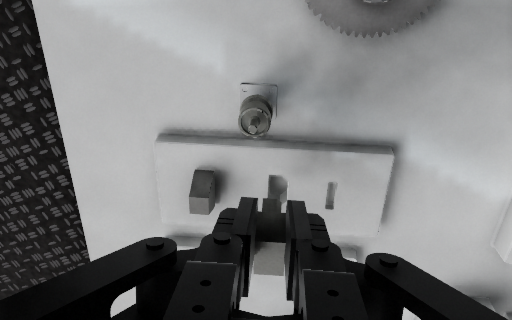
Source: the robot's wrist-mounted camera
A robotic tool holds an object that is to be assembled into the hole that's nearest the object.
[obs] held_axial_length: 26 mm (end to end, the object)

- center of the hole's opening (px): (277, 191)
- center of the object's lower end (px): (271, 211)
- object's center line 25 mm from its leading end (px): (269, 257)
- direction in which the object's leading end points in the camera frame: [0.07, -0.63, 0.78]
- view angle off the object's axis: 46.3°
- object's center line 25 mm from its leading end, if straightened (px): (269, 249)
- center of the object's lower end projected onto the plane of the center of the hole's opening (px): (273, 182)
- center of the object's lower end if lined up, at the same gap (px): (276, 221)

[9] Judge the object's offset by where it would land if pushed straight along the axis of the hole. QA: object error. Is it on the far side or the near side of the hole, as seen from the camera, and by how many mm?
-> Near side, 5.3 mm

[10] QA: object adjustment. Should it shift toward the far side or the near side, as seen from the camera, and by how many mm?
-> Far side, 5.3 mm

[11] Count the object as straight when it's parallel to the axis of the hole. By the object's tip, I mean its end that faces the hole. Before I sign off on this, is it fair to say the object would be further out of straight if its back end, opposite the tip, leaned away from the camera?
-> Yes
